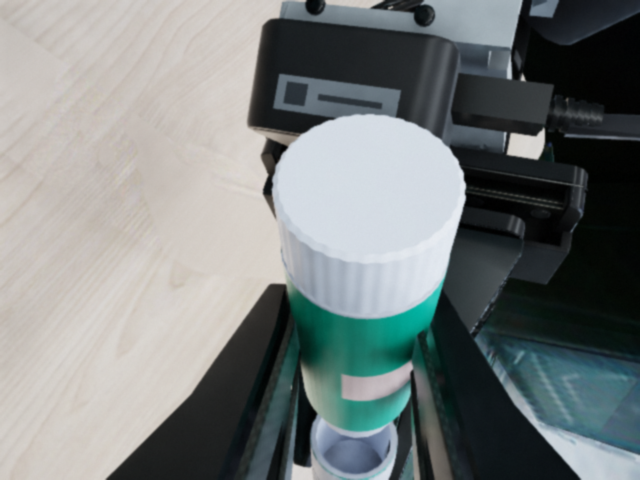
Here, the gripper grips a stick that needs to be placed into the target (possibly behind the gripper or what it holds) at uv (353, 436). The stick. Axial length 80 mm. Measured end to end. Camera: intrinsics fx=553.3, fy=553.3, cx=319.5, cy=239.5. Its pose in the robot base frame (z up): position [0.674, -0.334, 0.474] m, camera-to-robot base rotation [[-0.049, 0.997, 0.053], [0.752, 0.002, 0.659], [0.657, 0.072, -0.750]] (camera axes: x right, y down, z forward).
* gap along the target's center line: 29 mm

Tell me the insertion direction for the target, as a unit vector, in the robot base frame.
[0.72, 0.50, -0.48]

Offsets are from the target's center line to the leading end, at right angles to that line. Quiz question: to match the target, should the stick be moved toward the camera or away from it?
Away from it
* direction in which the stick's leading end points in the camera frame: [0.04, 0.56, 0.83]

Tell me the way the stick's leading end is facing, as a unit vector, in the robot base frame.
[0.60, 0.57, -0.55]
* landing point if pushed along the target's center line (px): (353, 445)
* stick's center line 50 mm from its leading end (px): (361, 295)

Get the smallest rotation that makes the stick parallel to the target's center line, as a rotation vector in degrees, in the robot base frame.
[0, -6, -7]
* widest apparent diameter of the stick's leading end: 84 px
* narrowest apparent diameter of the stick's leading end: 80 px

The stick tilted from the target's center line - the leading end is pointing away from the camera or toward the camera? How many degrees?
away, 9°

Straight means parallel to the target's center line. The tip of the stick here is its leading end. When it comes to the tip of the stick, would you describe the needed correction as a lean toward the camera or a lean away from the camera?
Toward
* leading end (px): (356, 395)

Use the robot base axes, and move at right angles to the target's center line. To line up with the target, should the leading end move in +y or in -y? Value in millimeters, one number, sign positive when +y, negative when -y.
1
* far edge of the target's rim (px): (355, 400)

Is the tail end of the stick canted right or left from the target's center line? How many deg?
0°
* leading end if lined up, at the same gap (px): (356, 384)
